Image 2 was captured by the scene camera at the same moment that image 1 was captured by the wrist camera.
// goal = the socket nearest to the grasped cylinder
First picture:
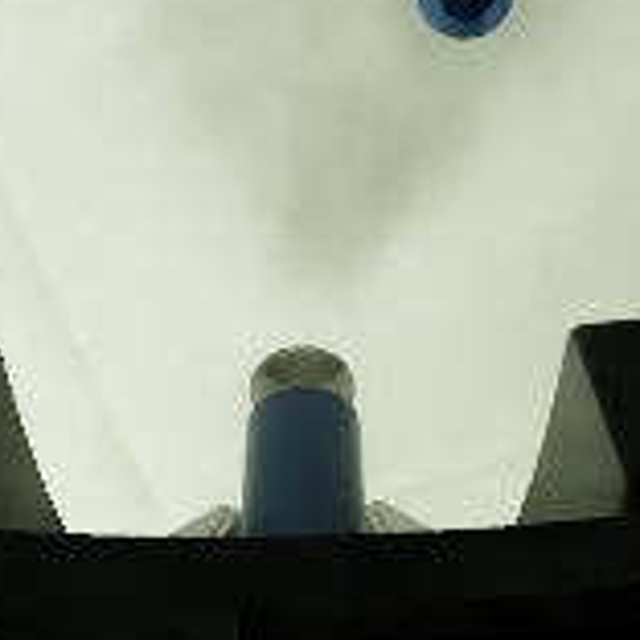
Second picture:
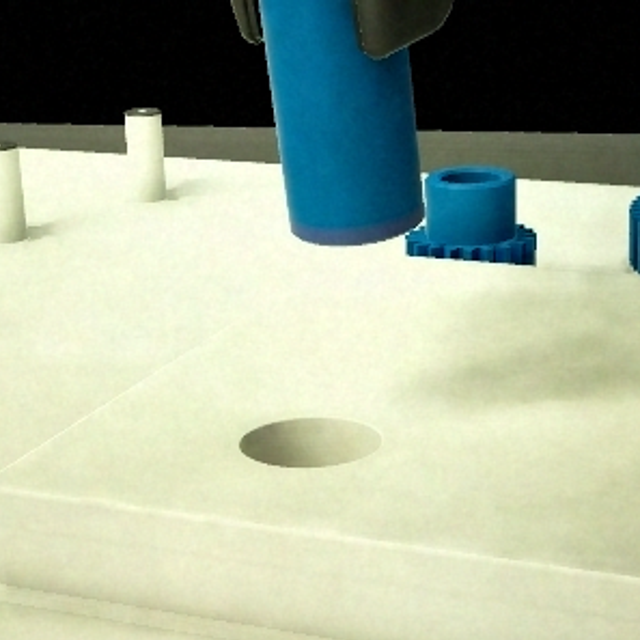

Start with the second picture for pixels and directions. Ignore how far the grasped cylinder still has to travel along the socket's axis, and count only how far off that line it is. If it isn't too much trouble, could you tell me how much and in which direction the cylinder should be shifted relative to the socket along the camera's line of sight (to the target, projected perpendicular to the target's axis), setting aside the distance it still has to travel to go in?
7 mm toward the camera
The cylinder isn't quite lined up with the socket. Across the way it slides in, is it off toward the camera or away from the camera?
away
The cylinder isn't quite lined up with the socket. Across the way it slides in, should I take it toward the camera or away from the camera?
toward
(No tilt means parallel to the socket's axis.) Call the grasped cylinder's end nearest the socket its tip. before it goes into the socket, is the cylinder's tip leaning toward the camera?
no
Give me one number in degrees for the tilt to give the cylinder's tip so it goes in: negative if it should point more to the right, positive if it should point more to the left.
+5°
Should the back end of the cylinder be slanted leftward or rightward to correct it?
It should be slanted rightward.
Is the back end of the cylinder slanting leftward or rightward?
It slants leftward.
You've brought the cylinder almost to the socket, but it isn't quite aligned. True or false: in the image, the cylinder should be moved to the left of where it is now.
True
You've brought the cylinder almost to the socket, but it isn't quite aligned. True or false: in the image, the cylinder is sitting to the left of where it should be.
False
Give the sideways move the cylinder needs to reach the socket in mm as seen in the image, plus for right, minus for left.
-7 mm
